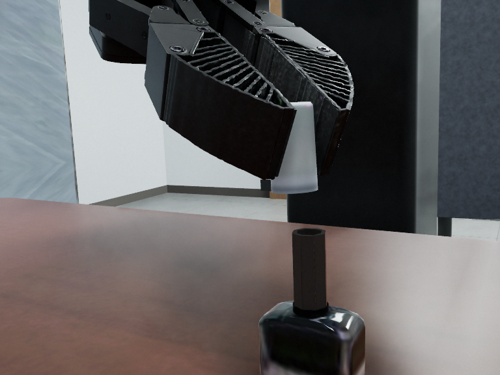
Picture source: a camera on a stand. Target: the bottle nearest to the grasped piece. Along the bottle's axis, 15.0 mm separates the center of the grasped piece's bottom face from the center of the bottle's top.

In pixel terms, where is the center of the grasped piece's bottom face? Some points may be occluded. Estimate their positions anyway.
(294, 190)
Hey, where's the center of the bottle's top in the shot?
(308, 231)
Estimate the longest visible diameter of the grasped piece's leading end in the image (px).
47 px
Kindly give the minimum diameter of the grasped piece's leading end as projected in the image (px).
6 px
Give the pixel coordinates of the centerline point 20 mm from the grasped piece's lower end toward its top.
(291, 132)
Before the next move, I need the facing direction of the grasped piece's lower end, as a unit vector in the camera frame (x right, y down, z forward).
[0.07, 0.99, 0.11]
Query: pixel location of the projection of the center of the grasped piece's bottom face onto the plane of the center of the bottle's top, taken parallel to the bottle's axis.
(295, 232)
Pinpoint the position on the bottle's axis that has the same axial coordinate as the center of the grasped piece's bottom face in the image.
(307, 190)
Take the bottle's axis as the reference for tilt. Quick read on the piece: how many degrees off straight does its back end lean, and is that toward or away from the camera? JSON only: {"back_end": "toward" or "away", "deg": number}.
{"back_end": "away", "deg": 2}
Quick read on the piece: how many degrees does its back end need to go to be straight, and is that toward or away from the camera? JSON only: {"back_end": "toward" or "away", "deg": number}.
{"back_end": "toward", "deg": 2}
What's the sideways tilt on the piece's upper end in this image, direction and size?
Left, 2°
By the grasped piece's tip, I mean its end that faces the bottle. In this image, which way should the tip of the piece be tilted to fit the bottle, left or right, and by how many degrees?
Left, 2 degrees
